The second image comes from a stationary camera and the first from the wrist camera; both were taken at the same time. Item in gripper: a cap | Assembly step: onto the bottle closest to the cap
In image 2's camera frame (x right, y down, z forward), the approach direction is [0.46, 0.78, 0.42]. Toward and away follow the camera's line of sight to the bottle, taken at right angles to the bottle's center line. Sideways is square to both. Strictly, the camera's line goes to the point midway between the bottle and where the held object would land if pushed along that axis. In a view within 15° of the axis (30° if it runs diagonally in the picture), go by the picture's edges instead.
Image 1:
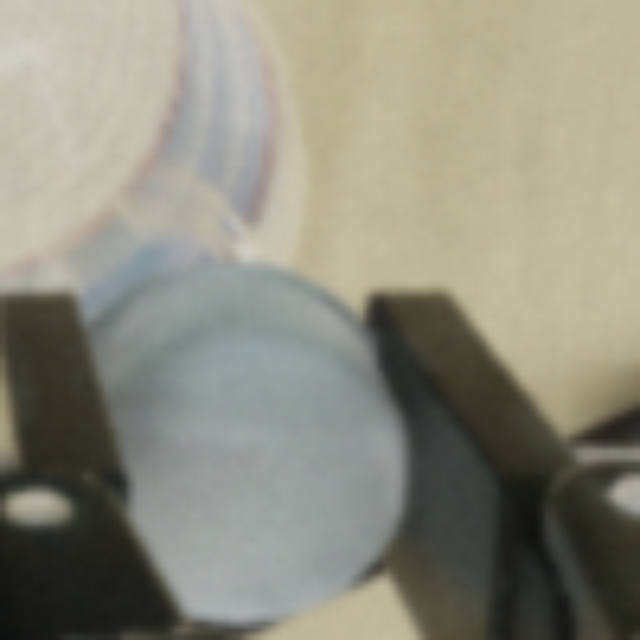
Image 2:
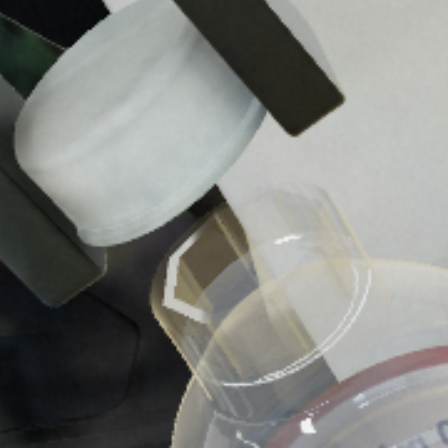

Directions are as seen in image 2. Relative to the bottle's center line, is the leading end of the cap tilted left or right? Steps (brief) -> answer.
Leading end at (170, 144)
10 mm back along its center line: (113, 84)
If it were straight, that would be at (127, 76)
The difference has a component of 15.4 px left
At about 9.19 px/mm, that's 15.4 / 9.19 = 1.7 mm
Its back end leans asin(1.7 / 10) = 10° that way, so its leading end points right
=> right
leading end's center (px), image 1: (220, 415)
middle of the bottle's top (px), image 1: (161, 331)
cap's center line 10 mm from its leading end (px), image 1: (241, 471)
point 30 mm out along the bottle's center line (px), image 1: (279, 485)
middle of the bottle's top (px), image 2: (242, 253)
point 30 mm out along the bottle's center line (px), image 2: (118, 55)
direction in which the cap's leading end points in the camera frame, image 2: [0.60, 0.70, 0.39]
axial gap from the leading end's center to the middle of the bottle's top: 17.3 mm
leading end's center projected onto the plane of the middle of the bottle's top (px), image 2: (239, 255)
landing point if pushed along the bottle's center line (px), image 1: (157, 332)
